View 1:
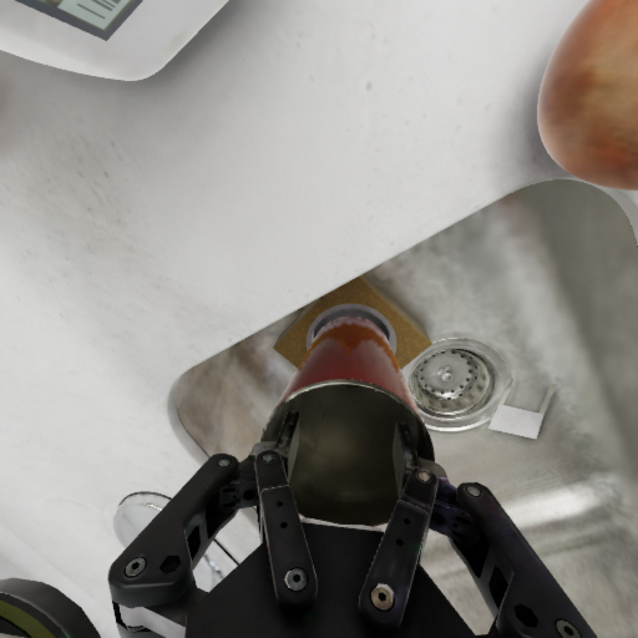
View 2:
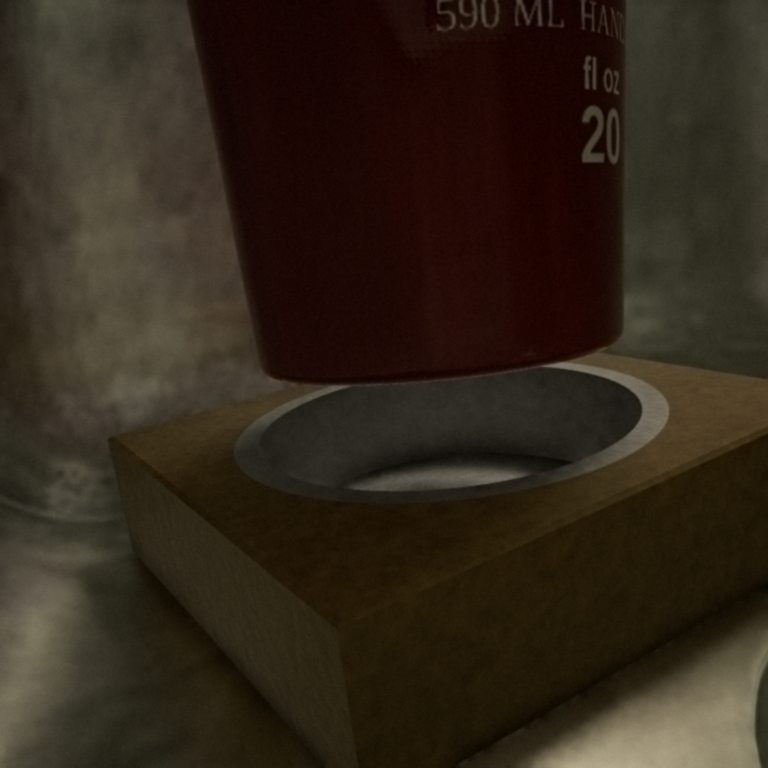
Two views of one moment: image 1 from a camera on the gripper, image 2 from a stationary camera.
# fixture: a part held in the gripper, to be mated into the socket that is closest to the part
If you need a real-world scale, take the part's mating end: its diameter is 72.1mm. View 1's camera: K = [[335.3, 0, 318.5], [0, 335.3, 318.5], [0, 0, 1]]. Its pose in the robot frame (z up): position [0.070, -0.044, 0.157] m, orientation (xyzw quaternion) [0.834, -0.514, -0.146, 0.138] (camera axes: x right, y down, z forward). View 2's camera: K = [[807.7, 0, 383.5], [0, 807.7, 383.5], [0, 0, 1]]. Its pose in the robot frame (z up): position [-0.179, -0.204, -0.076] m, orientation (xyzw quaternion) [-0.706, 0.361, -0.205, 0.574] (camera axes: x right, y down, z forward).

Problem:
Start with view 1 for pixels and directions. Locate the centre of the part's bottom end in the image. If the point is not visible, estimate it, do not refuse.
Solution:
x=350, y=352

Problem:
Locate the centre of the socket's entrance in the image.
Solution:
x=350, y=345

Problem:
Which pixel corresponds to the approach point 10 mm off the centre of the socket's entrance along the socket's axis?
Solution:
x=350, y=350

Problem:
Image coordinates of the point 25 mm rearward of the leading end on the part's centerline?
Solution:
x=350, y=364

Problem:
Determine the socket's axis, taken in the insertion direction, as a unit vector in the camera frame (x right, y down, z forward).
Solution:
[0.10, -0.38, 0.92]

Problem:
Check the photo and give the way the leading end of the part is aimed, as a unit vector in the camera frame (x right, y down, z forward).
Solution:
[0.11, -0.29, 0.95]

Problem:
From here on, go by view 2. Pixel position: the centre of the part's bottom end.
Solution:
x=439, y=353

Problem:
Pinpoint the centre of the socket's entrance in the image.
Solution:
x=445, y=415

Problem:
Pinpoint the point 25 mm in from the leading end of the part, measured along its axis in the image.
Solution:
x=426, y=223

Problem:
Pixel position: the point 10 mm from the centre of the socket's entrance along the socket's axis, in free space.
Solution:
x=440, y=367

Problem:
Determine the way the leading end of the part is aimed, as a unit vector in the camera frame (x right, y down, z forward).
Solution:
[0.11, 0.98, 0.16]

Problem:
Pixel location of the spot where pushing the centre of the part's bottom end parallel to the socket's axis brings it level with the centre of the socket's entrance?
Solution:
x=446, y=415

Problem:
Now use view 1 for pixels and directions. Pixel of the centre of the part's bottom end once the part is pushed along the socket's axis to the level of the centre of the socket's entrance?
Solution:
x=350, y=346

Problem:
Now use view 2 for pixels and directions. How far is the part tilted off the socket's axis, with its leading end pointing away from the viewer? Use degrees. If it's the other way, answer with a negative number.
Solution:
-5.7

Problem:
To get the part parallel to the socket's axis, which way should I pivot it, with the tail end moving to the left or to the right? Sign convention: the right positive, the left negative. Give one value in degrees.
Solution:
-0.8

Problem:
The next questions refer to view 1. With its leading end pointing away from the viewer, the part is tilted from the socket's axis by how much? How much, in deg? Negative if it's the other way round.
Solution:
+5.7
